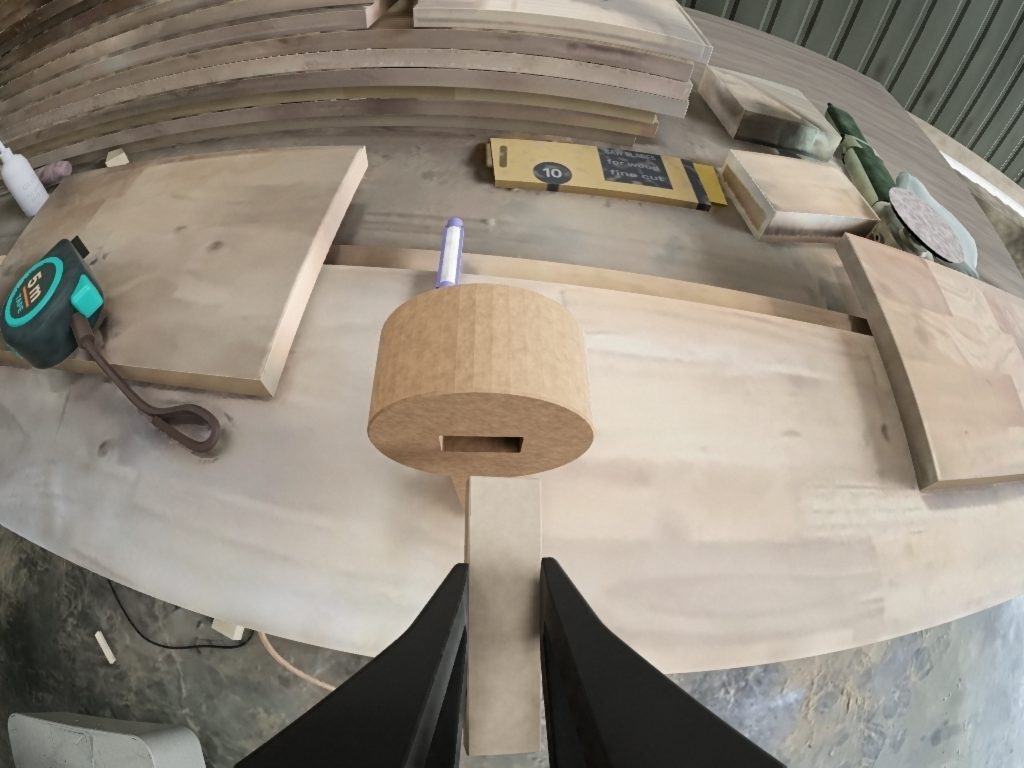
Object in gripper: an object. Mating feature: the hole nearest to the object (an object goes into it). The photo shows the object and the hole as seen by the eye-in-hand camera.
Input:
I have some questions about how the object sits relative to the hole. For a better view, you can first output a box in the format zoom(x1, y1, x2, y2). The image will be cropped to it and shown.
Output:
zoom(310, 328, 750, 768)
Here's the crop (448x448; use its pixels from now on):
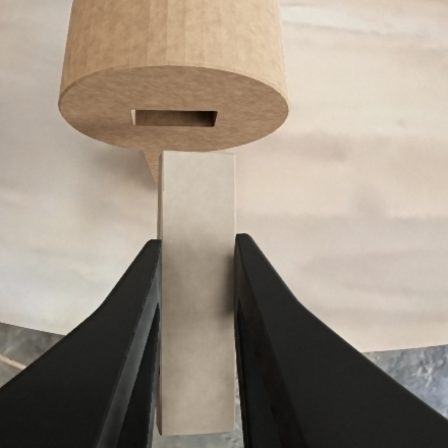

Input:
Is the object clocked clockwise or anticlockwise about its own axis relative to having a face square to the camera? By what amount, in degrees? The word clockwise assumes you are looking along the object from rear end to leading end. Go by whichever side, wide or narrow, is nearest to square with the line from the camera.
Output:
11 degrees clockwise

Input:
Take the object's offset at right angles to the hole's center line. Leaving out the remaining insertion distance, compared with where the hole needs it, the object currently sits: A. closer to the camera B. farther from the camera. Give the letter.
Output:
B

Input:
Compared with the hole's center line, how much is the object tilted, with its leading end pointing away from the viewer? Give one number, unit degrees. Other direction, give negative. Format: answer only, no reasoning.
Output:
-7

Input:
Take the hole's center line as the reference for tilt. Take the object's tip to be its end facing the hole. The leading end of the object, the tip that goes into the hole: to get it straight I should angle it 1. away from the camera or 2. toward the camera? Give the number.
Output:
1

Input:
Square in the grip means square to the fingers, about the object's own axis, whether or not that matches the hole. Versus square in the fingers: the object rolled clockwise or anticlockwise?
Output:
clockwise

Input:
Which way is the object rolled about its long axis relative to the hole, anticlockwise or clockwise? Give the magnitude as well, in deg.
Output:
8 degrees clockwise
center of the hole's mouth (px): (174, 118)
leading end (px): (196, 154)
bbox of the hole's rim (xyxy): [131, 109, 217, 127]
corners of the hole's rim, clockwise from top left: (131, 109), (217, 111), (214, 127), (134, 125)
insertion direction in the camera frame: [-0.01, -0.88, 0.48]
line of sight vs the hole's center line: 68 degrees
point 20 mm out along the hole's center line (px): (173, 196)
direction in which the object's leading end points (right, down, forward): [0.00, -0.93, 0.37]
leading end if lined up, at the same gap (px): (173, 152)
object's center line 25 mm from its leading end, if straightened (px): (197, 255)
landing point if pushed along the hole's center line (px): (196, 121)
